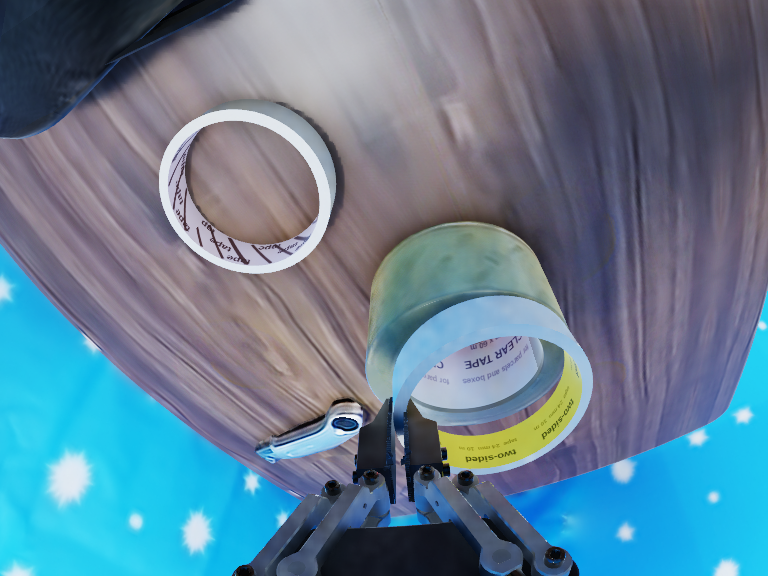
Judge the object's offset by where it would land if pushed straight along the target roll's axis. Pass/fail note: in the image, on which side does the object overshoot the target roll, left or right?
Right
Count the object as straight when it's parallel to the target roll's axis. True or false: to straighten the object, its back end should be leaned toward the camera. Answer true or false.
false
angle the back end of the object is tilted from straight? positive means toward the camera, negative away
+12°
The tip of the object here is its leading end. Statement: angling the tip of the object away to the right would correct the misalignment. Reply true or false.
true
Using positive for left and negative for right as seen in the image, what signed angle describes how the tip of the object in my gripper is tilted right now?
5°
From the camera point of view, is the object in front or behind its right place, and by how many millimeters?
In front, 11.1 mm
